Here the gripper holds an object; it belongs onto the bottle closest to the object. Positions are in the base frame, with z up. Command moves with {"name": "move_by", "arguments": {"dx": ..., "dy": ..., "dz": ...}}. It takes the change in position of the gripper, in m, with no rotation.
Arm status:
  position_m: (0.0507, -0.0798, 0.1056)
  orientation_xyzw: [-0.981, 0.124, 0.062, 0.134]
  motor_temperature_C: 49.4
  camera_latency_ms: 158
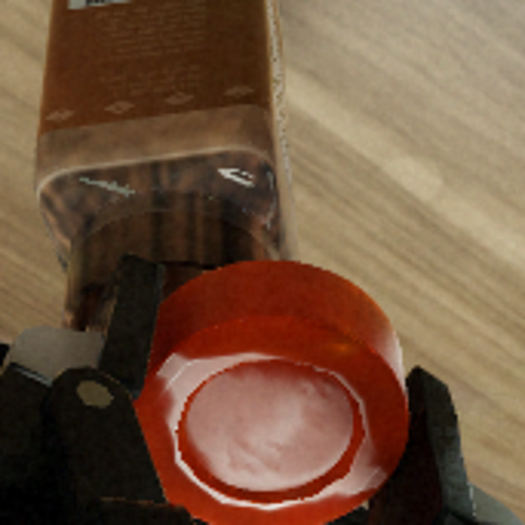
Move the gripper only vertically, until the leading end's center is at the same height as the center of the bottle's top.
{"name": "move_by", "arguments": {"dx": 0.0000, "dy": 0.0000, "dz": -0.0090}}
